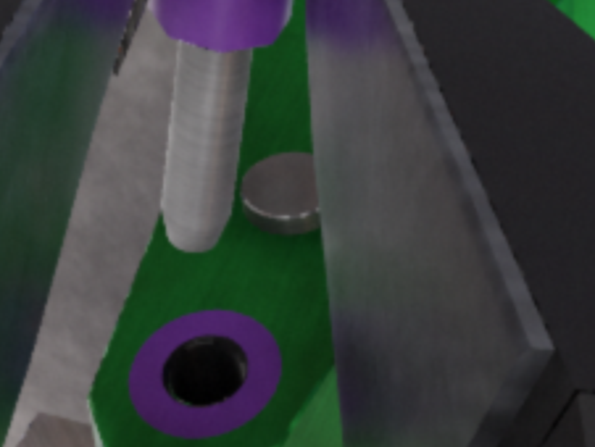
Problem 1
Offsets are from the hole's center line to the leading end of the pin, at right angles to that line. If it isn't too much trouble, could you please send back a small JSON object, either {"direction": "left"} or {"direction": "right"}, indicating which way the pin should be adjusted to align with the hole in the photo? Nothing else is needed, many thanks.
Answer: {"direction": "left"}

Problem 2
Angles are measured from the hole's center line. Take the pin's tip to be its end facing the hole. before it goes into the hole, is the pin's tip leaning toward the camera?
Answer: no

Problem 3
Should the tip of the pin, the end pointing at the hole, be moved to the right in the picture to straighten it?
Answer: Yes

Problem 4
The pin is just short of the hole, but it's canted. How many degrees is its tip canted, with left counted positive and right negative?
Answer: +12.3°

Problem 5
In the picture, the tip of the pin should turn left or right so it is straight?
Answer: right

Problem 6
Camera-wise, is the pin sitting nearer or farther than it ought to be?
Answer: farther

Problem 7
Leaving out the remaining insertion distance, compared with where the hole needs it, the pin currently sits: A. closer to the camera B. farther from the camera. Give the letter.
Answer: B

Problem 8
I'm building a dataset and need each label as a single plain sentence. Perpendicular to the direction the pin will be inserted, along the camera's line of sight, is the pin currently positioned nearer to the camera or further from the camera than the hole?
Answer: It is positioned further from the camera.
